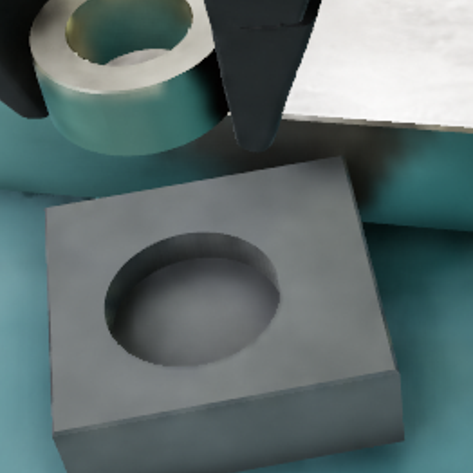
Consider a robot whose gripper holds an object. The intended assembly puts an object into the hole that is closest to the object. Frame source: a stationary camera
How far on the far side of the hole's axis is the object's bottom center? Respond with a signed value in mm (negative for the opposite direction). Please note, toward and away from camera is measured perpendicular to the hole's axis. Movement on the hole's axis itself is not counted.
-6.7
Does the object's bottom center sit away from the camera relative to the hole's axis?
No
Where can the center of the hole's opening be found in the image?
(192, 296)
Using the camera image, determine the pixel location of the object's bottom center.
(145, 89)
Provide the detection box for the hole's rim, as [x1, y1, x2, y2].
[104, 232, 279, 367]
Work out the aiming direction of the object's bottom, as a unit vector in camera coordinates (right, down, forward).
[0.08, 0.64, 0.76]
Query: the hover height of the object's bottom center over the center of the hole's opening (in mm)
48.0 mm
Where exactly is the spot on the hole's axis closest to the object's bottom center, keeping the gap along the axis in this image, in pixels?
(133, 58)
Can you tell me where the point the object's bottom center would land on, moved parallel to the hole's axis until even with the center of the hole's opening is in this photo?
(203, 327)
